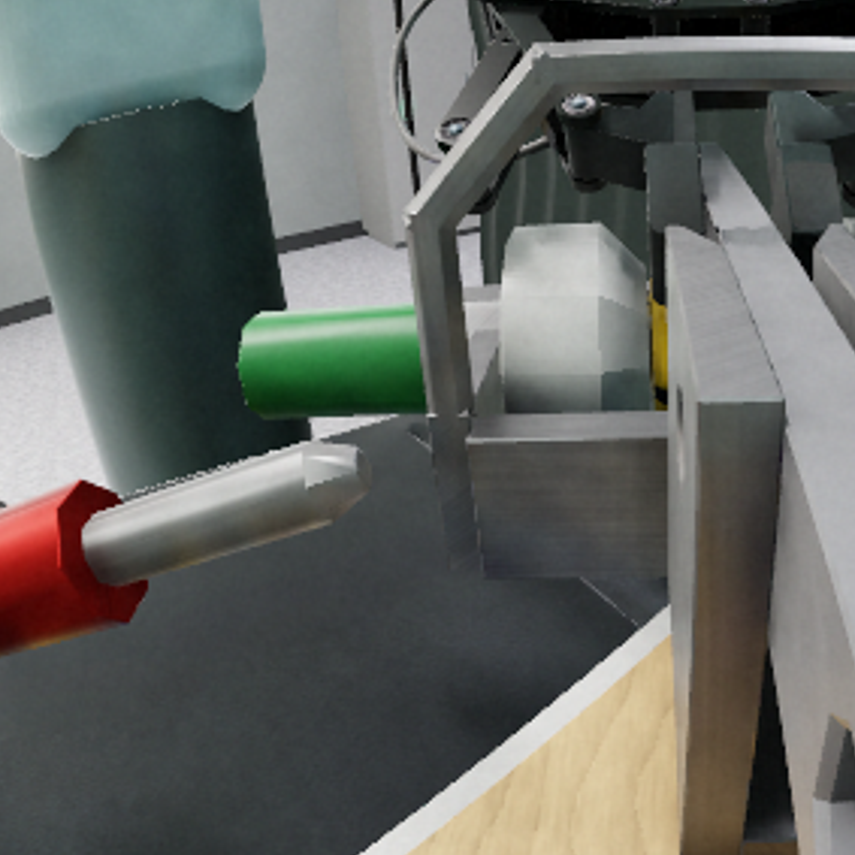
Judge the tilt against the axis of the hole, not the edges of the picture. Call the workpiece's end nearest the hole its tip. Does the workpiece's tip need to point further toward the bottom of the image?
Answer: Yes
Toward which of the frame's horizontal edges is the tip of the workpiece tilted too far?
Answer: Toward the top edge
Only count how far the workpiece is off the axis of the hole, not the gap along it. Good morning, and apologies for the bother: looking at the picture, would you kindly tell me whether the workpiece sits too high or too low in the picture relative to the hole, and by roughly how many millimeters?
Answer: Too low, by 2 mm
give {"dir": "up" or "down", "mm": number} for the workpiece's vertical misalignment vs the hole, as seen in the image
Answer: {"dir": "down", "mm": 2}
